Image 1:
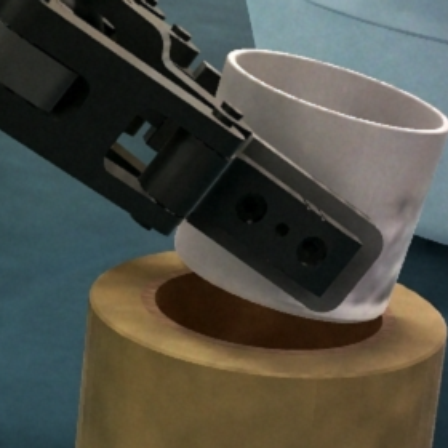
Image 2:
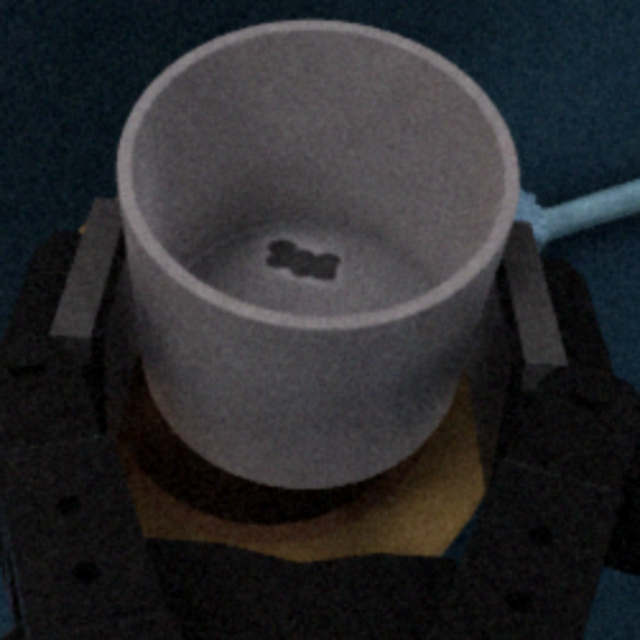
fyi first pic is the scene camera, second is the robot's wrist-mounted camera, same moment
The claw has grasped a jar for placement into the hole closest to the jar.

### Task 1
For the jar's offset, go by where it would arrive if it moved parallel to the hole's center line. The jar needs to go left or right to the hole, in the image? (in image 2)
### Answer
Left
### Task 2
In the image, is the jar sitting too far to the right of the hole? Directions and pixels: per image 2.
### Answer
Yes
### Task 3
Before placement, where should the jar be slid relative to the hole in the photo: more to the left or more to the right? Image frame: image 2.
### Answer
It should be slid more to the left.
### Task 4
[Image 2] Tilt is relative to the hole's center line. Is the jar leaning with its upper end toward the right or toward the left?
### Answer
Its upper end is leaning toward the left.
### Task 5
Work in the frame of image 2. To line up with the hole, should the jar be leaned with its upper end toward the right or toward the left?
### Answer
Its upper end should be leaned toward the right.
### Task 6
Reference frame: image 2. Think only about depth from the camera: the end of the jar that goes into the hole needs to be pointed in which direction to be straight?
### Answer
Away from the camera
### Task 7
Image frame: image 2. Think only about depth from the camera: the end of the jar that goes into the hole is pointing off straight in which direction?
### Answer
Toward the camera
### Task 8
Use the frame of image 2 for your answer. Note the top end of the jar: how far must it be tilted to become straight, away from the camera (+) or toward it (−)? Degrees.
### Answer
-11.5°
